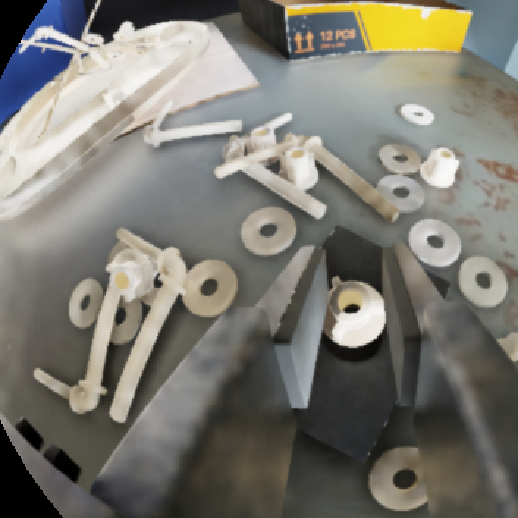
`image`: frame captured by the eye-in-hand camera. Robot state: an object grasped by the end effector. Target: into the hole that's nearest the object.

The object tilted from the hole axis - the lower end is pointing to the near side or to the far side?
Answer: Far side
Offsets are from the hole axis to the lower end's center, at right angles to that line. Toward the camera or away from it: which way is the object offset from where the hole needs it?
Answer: Away
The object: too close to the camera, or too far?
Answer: Too far
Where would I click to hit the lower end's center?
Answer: (352, 314)
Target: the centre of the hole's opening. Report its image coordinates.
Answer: (353, 329)
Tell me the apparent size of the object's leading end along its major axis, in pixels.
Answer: 66
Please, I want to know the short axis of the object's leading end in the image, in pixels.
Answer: 63
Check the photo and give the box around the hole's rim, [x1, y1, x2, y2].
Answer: [319, 298, 386, 362]
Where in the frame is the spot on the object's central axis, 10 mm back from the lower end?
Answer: (351, 307)
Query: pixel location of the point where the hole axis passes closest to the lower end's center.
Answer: (354, 326)
